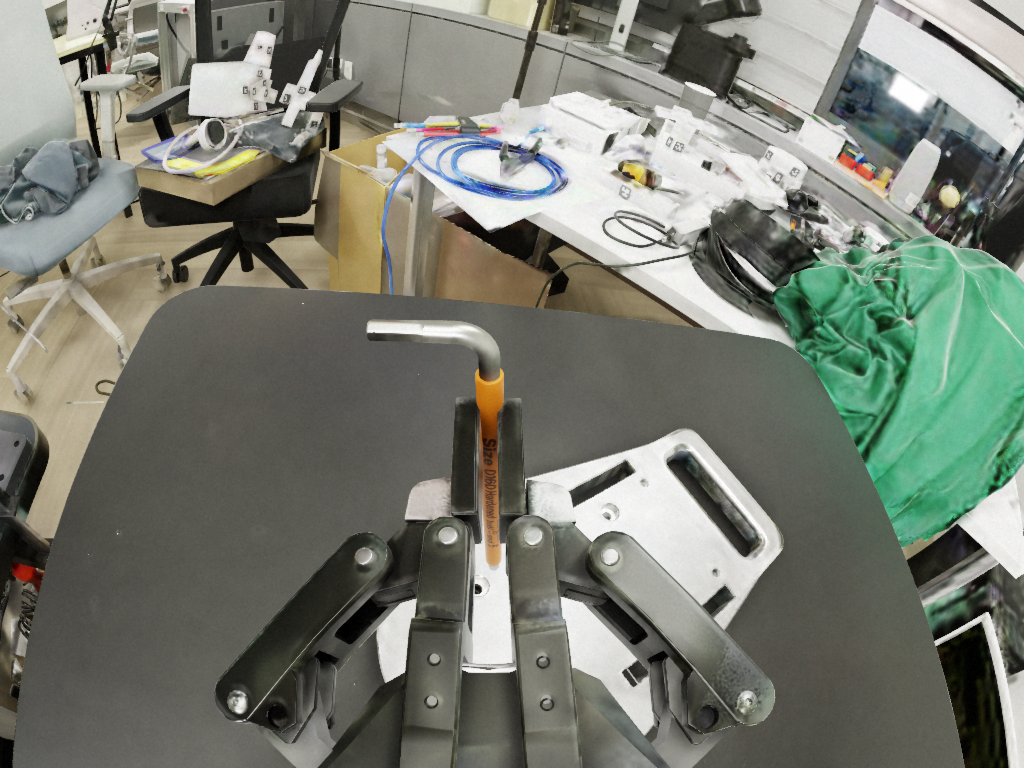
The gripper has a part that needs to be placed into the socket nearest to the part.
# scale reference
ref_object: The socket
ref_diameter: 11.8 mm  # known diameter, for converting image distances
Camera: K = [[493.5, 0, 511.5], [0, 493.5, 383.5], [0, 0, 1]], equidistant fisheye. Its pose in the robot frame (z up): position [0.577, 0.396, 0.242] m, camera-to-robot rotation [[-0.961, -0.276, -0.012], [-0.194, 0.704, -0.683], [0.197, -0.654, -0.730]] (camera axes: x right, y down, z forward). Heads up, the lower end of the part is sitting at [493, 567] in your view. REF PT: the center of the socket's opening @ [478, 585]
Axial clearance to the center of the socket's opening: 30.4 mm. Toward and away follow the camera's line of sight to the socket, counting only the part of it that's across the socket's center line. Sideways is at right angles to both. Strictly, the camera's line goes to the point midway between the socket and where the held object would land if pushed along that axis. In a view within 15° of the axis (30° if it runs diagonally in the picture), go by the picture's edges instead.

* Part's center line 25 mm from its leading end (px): [493, 547]
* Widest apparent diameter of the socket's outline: 21 px
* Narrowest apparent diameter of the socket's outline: 20 px
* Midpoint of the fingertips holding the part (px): [490, 417]
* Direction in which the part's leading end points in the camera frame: [-0.02, 0.67, 0.74]
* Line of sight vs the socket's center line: 20°
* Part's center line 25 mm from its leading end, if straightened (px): [502, 548]

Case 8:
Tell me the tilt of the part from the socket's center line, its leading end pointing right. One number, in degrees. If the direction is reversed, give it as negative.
+10

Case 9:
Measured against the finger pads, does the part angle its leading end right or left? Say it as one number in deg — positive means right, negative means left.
-1

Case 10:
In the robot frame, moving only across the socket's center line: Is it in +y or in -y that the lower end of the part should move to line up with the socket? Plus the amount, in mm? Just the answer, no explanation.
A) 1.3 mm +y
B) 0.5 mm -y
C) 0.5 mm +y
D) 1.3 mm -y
A

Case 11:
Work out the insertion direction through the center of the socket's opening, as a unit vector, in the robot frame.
[0.00, 0.00, -1.00]

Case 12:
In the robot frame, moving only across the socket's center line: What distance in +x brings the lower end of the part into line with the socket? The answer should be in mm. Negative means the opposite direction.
+3.5

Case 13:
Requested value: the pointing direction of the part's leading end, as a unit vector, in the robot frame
[-0.18, -0.03, -0.98]

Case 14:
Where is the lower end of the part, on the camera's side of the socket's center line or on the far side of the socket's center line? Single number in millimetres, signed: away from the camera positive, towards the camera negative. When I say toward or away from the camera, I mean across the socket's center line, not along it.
+1.9

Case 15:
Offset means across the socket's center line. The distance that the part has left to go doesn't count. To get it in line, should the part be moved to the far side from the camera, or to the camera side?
To the camera side, 1.9 mm.

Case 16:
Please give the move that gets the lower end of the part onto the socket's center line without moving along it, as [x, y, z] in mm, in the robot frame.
[3.5, 1.3, 0.0]

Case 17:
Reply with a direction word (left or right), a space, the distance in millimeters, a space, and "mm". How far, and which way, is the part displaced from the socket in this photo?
right 3.2 mm

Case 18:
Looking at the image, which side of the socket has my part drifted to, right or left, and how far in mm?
Right, 3.2 mm
